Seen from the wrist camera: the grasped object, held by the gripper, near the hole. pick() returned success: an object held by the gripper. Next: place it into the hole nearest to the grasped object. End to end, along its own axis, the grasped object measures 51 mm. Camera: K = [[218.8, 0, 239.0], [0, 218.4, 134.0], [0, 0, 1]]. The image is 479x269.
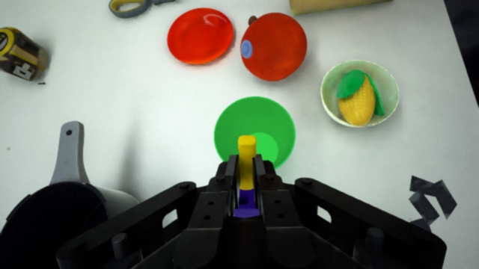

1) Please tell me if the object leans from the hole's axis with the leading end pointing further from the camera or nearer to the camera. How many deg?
nearer, 1°
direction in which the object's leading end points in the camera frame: [0.01, 0.75, 0.66]
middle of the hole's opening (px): (241, 199)
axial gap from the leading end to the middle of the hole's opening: 23.5 mm
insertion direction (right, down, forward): [0.01, 0.74, 0.67]
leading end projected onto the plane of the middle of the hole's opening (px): (245, 201)
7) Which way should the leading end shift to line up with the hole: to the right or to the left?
left
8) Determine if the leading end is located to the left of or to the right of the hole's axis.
right
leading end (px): (246, 185)
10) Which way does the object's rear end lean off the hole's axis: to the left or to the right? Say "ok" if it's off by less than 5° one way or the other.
ok
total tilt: 1°
